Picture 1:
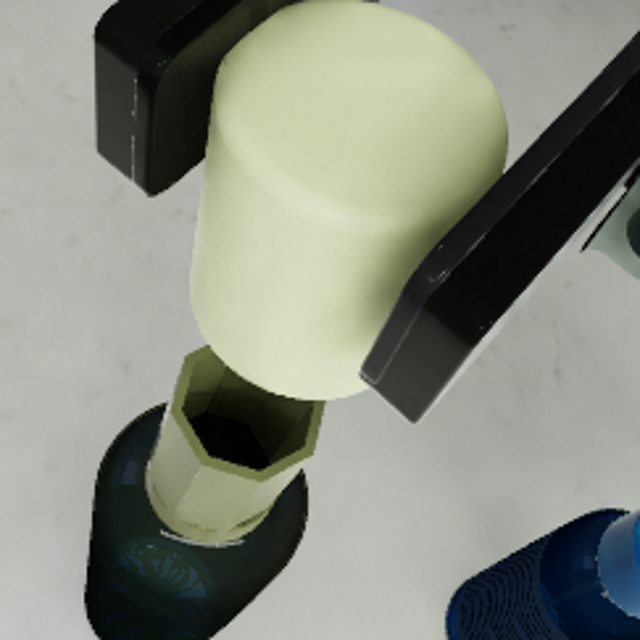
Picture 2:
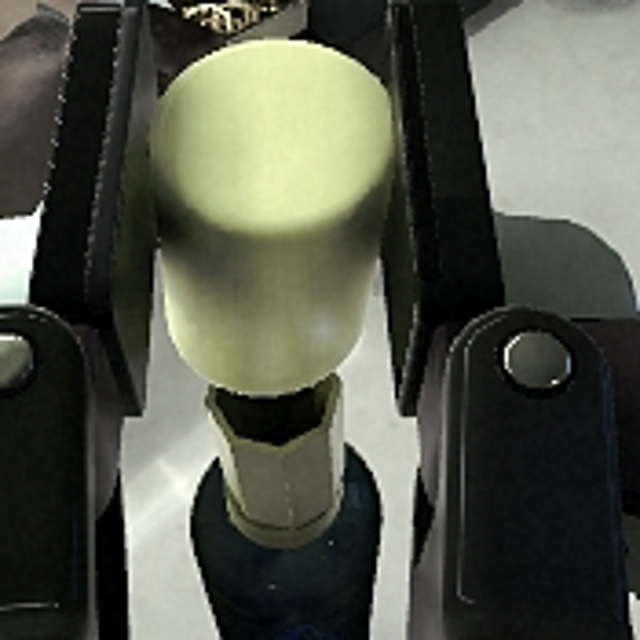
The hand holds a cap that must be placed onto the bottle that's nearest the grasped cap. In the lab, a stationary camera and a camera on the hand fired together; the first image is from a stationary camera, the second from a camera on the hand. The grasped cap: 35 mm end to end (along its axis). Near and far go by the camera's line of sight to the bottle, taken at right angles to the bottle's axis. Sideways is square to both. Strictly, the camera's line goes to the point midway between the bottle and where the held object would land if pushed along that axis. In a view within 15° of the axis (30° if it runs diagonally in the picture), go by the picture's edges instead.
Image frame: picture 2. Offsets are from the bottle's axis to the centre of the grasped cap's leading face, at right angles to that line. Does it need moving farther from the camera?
Yes.
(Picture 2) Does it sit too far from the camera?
No.
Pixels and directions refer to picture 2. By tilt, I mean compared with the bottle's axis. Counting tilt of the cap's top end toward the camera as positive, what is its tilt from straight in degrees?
2°
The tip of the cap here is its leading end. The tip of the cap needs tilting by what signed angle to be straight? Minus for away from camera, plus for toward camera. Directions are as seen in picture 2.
+2°
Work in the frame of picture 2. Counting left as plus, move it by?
0.7 mm
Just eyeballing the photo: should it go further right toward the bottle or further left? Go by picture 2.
It should go further left.
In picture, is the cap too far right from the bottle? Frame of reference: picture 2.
Yes
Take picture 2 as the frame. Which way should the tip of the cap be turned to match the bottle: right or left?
Right
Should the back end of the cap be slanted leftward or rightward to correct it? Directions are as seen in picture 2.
It should be slanted leftward.
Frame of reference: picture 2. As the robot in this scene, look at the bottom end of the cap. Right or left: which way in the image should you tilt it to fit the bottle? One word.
right
